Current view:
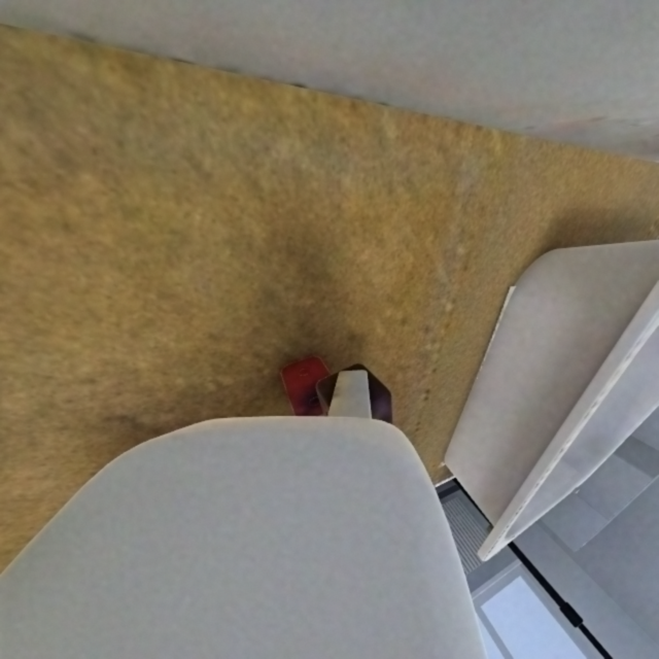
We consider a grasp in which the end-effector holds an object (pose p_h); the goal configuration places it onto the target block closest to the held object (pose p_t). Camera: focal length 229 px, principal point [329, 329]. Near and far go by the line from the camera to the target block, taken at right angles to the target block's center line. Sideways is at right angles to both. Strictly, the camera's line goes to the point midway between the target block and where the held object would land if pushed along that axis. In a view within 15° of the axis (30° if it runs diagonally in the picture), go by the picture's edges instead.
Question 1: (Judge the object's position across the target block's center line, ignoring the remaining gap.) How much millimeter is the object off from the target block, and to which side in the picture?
20.2 mm to the right

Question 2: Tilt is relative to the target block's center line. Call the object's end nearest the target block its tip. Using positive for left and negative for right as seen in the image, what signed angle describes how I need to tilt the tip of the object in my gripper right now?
-3°

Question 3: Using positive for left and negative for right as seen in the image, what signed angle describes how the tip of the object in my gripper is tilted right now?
3°

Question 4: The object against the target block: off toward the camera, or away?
toward the camera

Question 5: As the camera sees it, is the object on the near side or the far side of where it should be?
the near side
